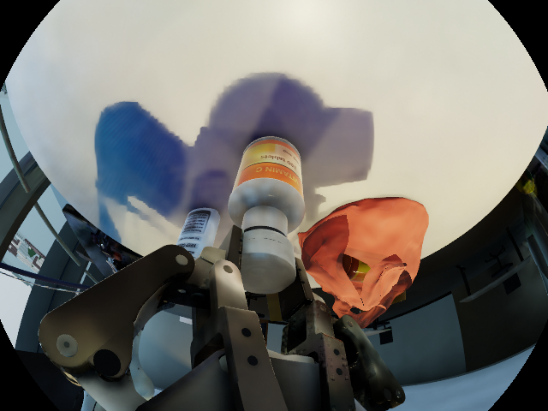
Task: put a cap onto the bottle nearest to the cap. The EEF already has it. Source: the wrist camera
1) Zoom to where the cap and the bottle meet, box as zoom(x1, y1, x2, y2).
zoom(210, 210, 310, 310)
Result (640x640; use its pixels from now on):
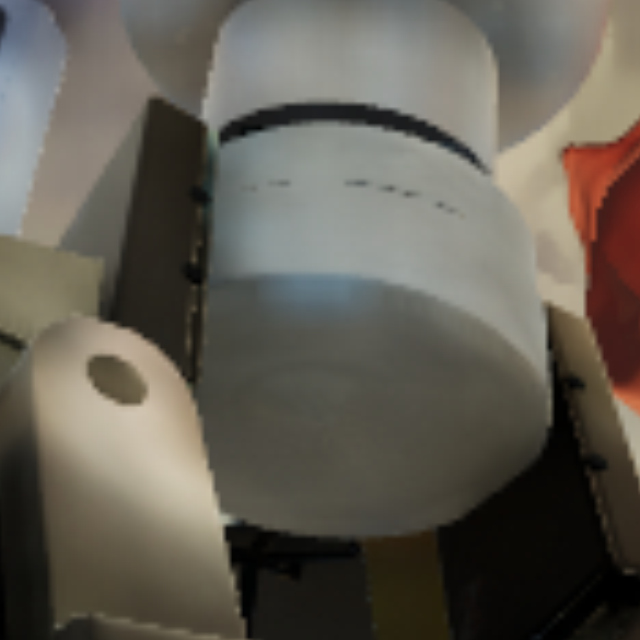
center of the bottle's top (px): (342, 196)
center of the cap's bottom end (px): (341, 271)
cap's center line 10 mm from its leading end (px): (333, 348)
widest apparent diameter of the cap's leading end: 388 px
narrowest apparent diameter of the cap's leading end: 266 px
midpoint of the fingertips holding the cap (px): (327, 285)
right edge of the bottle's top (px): (494, 211)
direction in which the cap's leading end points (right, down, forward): [0.03, -0.55, 0.84]

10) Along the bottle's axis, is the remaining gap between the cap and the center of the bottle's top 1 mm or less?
no
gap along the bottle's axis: 8.5 mm
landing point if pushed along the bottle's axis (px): (348, 200)
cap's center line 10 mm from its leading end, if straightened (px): (333, 360)

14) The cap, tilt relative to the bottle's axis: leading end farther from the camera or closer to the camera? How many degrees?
12° farther

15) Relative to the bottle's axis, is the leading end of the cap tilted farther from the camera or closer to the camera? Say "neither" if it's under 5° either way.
farther
